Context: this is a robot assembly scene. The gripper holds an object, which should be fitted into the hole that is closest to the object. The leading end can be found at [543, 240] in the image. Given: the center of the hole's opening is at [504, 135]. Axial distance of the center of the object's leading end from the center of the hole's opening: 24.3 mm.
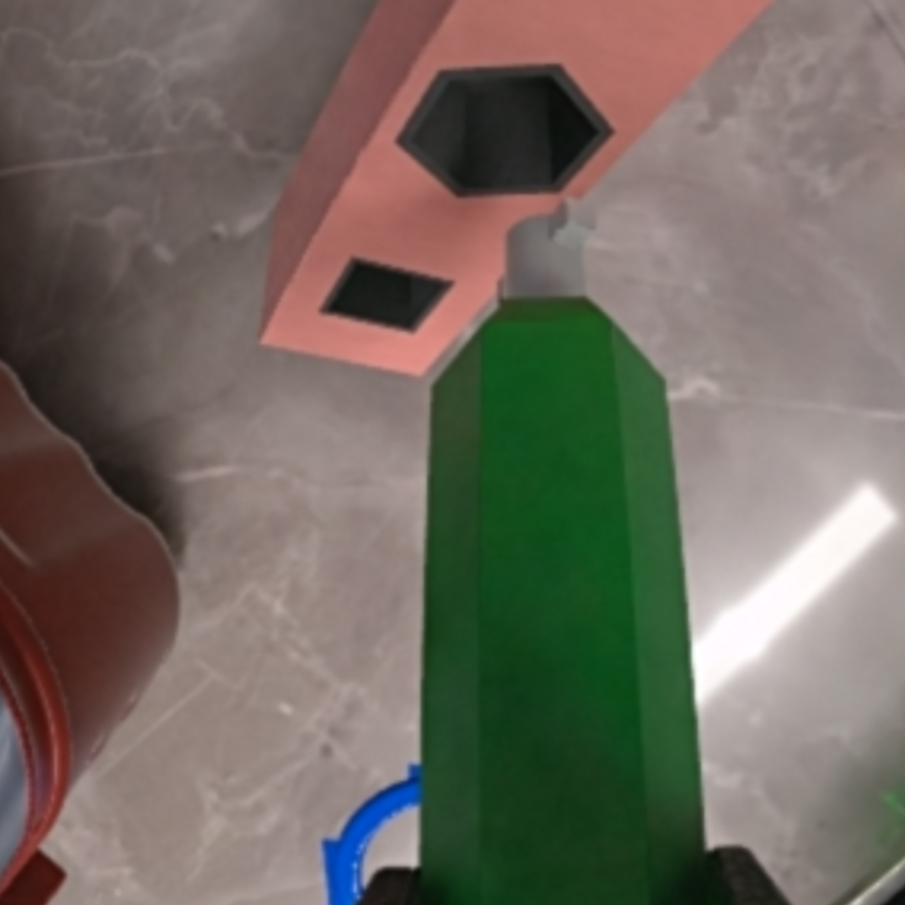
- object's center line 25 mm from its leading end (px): [548, 374]
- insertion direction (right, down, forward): [-0.05, -0.92, 0.39]
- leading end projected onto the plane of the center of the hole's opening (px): [537, 125]
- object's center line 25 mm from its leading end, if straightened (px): [552, 384]
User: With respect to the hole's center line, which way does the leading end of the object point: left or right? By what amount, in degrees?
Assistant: 1 degree right
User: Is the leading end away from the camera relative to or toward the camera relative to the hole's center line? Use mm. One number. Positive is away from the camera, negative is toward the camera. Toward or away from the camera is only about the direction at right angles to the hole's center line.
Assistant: -2.1
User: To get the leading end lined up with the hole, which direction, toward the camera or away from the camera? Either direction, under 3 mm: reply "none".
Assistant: none
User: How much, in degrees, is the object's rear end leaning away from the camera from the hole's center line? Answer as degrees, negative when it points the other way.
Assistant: -6
